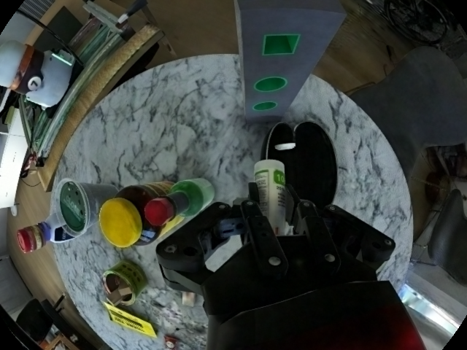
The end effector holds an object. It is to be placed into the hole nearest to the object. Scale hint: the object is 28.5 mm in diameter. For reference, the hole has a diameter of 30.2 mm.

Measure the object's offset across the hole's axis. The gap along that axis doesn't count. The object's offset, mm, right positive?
-14.5 mm
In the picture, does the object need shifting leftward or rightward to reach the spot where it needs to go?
It needs shifting rightward.
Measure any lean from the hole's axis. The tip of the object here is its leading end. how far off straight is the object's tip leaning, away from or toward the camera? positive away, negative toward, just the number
+26°
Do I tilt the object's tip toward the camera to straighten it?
Yes.
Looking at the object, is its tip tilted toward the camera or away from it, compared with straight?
away
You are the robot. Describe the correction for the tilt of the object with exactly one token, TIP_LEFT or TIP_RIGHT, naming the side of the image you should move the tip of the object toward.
TIP_LEFT
